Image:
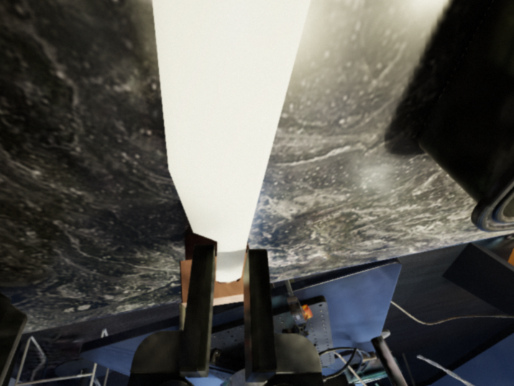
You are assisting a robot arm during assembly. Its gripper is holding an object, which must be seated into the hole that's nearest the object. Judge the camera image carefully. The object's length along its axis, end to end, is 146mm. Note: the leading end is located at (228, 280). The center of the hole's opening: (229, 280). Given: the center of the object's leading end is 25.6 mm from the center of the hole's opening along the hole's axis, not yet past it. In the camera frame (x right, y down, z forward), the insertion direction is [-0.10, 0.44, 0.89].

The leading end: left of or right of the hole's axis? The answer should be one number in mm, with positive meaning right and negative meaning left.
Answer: -1.4
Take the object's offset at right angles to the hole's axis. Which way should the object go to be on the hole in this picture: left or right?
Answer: right
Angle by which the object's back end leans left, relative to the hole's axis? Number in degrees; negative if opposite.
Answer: 3.3
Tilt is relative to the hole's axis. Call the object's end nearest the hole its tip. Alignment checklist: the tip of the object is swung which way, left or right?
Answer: right
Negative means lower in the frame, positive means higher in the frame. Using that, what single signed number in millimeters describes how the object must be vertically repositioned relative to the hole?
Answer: +4.2 mm
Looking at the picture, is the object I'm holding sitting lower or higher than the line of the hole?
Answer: lower
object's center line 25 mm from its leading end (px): (228, 270)
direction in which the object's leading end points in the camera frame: [-0.04, 0.44, 0.90]
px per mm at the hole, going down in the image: 1.7
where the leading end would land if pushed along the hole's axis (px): (226, 288)
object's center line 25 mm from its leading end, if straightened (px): (231, 270)
